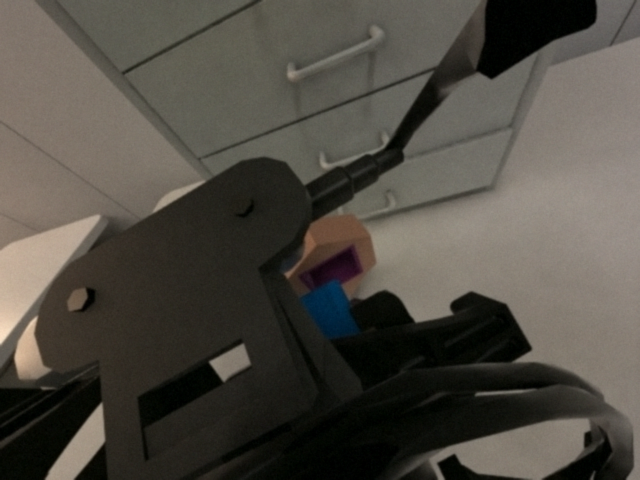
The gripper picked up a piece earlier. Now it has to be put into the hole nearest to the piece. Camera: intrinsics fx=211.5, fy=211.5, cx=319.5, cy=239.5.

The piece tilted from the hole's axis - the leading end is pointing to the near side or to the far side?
near side

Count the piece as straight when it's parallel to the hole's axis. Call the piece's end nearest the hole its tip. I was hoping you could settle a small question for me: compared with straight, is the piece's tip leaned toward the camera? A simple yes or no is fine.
Yes

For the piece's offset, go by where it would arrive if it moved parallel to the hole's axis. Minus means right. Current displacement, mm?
25 mm

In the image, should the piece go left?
No
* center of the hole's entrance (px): (333, 274)
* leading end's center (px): (316, 300)
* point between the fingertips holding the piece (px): (328, 325)
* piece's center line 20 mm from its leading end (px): (325, 321)
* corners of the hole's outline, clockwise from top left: (302, 275), (350, 248), (359, 272), (319, 295)
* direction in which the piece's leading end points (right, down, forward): [-0.40, -0.72, 0.57]
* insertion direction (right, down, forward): [-0.39, -0.67, 0.64]
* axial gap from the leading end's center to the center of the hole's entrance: 19 mm
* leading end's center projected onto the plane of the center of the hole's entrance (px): (308, 283)
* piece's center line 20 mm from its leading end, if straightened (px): (325, 321)
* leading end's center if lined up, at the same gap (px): (343, 290)
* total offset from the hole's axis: 26 mm
